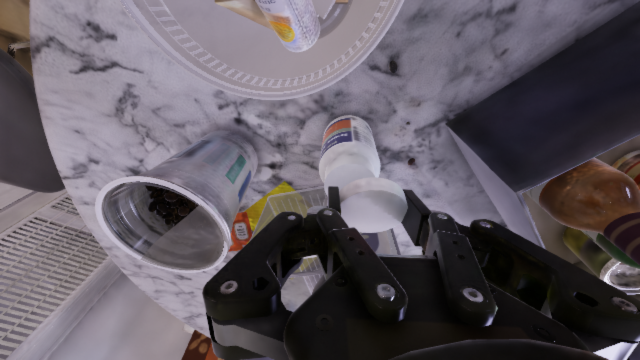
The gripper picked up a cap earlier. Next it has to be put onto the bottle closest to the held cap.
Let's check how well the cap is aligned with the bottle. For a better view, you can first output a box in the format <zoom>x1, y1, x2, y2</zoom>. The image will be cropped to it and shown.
<zoom>300, 110, 440, 250</zoom>
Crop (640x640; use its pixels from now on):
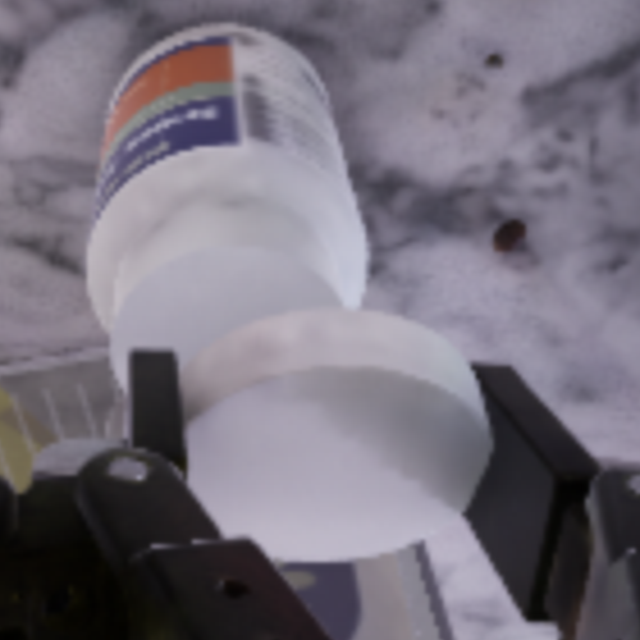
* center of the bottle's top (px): [230, 351]
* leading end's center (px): [318, 417]
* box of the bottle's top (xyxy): [109, 246, 353, 444]
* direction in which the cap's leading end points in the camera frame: [0.05, -0.71, 0.70]
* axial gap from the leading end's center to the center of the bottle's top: 20.5 mm
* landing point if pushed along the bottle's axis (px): [305, 340]
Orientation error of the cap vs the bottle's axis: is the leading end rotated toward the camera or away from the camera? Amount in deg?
toward, 12 degrees
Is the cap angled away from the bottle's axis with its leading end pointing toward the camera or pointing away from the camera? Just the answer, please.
toward
